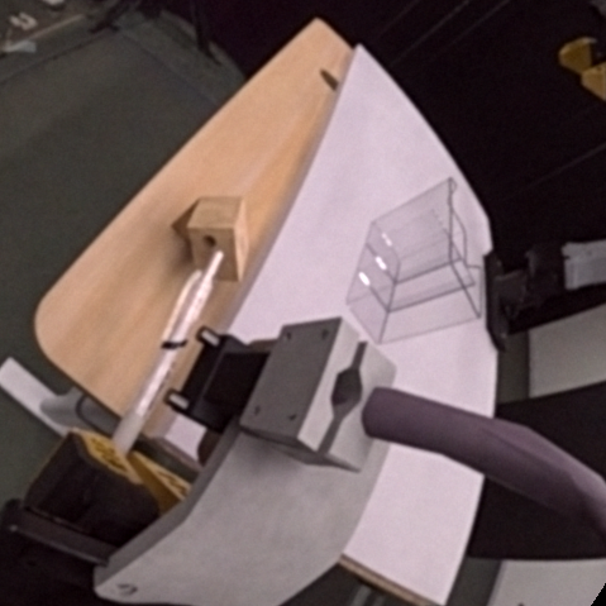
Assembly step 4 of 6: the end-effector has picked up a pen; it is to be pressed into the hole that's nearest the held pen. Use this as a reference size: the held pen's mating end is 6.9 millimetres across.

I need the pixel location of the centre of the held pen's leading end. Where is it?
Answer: (220, 250)
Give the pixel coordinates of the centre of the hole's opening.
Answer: (208, 241)
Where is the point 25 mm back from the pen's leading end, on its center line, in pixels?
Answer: (201, 290)
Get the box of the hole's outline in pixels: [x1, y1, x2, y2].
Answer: [201, 235, 216, 247]
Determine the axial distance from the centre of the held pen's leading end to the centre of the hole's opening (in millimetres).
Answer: 2.8 mm
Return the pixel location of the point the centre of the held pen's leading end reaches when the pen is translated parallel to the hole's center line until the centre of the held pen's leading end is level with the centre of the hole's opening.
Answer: (221, 247)
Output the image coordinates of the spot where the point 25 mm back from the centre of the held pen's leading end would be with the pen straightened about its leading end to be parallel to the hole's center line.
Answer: (209, 281)
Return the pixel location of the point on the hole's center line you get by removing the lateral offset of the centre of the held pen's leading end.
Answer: (207, 244)
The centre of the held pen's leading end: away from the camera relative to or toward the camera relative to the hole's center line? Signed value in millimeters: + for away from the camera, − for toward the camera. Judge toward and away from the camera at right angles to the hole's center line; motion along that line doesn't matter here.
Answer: 1.0
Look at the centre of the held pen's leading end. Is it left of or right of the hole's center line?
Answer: right
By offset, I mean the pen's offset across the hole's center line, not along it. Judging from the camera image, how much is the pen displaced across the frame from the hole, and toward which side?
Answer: 7.6 mm toward the right
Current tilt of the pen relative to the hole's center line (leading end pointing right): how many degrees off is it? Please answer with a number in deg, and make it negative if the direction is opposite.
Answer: 6
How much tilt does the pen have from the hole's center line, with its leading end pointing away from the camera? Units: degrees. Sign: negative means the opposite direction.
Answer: -24
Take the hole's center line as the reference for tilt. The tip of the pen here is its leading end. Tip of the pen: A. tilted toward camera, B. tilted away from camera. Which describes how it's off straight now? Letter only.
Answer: A
